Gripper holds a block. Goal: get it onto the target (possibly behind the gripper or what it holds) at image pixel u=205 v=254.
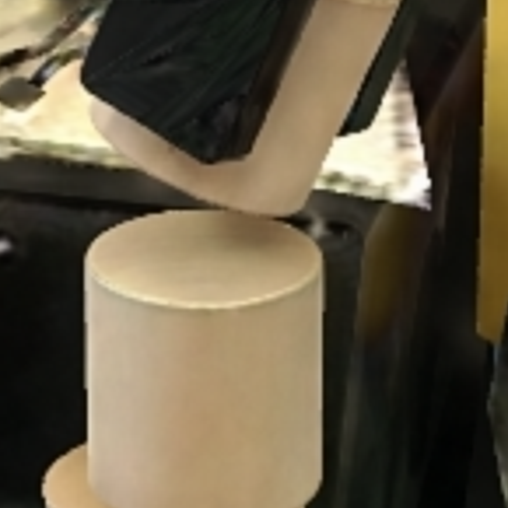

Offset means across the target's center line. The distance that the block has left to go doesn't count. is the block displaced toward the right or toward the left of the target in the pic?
toward the left

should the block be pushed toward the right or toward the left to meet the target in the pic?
toward the right

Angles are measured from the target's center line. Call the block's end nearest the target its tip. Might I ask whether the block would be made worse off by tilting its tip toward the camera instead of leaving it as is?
Yes

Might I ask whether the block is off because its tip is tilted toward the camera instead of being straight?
Yes

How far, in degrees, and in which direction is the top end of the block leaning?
24° to the right

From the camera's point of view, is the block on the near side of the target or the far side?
The far side.

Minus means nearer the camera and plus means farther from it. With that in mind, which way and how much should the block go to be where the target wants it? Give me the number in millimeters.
-11.1 mm
